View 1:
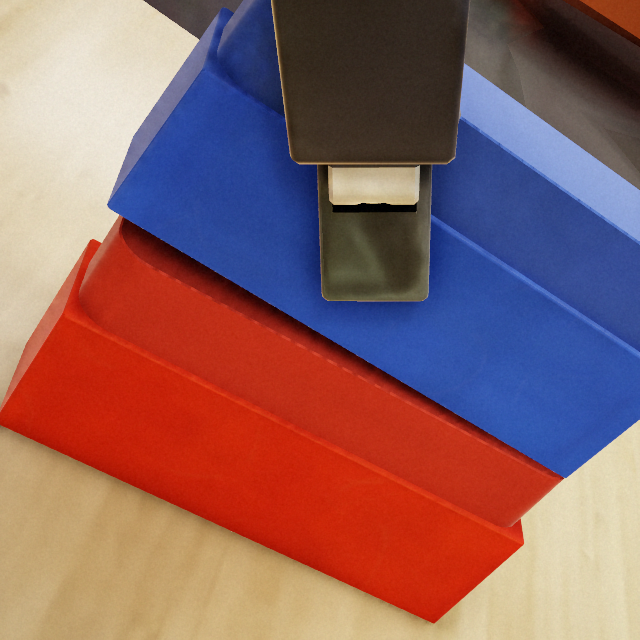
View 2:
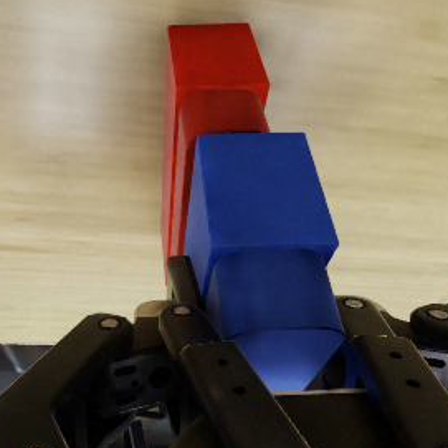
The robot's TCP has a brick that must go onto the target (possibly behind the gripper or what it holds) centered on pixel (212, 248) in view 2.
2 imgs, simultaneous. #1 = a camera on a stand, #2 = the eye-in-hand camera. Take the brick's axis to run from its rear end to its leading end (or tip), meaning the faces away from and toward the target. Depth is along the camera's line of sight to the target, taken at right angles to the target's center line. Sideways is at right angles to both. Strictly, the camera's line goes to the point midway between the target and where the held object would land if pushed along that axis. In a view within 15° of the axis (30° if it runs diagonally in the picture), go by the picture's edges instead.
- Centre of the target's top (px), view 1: (361, 339)
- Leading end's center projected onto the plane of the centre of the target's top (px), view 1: (348, 323)

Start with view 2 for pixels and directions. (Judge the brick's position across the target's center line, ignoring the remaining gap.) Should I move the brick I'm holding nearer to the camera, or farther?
I should move it farther.

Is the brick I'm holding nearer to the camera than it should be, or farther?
It's nearer than it should be.
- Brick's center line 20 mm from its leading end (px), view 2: (230, 297)
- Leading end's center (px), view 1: (356, 312)
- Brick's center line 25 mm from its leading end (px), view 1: (424, 241)
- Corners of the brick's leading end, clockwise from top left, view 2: (197, 133), (305, 131), (239, 318), (175, 320)
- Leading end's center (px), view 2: (223, 250)
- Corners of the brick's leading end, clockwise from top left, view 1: (133, 134), (552, 394), (567, 480), (105, 207)
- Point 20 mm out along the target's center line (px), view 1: (411, 280)
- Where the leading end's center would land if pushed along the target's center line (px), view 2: (222, 242)

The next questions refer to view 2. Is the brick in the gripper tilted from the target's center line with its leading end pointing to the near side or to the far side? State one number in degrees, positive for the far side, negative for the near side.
-2

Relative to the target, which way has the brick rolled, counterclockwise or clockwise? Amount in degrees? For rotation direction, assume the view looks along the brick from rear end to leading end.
0°

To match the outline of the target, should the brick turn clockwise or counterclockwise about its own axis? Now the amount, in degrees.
0°

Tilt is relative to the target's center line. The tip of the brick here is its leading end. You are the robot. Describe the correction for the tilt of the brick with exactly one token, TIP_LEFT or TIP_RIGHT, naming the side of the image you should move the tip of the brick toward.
TIP_LEFT

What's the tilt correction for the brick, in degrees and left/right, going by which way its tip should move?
2° left

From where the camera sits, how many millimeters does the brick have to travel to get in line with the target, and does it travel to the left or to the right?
4.0 mm, to the left

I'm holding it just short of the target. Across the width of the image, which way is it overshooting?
To the right.

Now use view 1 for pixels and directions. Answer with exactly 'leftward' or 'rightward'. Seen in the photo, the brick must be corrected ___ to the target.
rightward

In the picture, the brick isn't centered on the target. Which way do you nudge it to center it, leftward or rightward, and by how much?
Rightward, 4.7 mm
